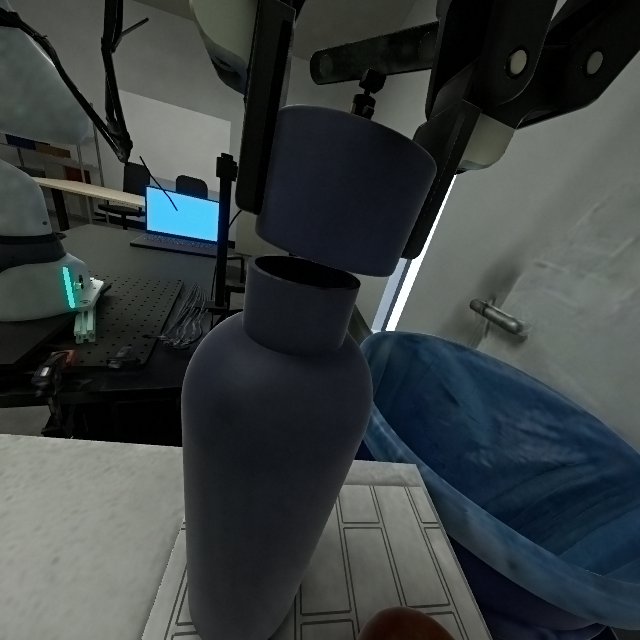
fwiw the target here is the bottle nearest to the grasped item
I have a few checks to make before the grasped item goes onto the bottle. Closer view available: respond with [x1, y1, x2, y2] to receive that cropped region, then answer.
[170, 140, 410, 380]
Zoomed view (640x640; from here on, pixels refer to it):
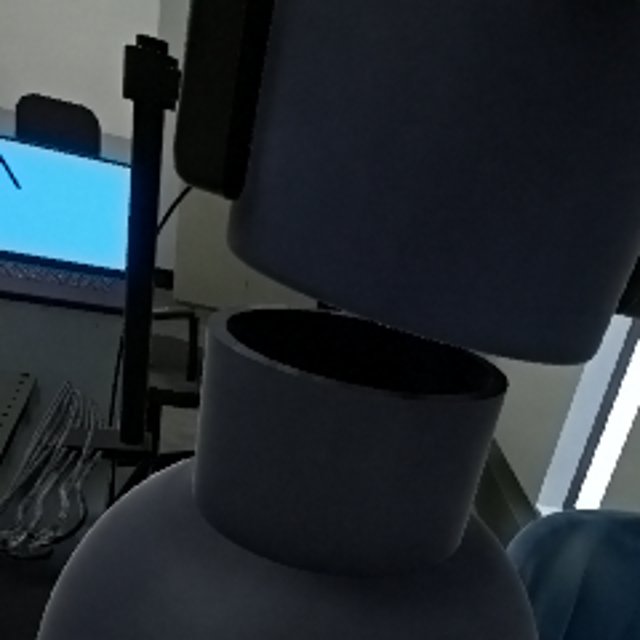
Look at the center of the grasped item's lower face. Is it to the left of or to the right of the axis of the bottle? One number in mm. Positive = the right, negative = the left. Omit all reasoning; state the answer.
5
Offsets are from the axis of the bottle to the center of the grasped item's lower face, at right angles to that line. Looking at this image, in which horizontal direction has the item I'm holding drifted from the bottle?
To the right.
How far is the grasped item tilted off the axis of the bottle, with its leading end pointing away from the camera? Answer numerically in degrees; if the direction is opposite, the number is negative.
-0.5
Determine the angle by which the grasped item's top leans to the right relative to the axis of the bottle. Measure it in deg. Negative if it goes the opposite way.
3.9
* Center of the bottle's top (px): (362,345)
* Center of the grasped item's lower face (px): (413,299)
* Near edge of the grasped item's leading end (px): (413,337)
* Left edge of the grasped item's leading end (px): (230,242)
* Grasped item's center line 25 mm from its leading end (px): (488,47)
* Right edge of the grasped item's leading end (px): (586,352)
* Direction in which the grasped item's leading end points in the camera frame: [-0.28, 0.87, 0.40]
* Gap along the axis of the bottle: 7 mm
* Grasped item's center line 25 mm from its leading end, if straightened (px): (471,41)
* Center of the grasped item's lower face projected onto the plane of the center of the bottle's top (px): (399,359)
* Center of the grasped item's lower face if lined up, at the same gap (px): (374,286)
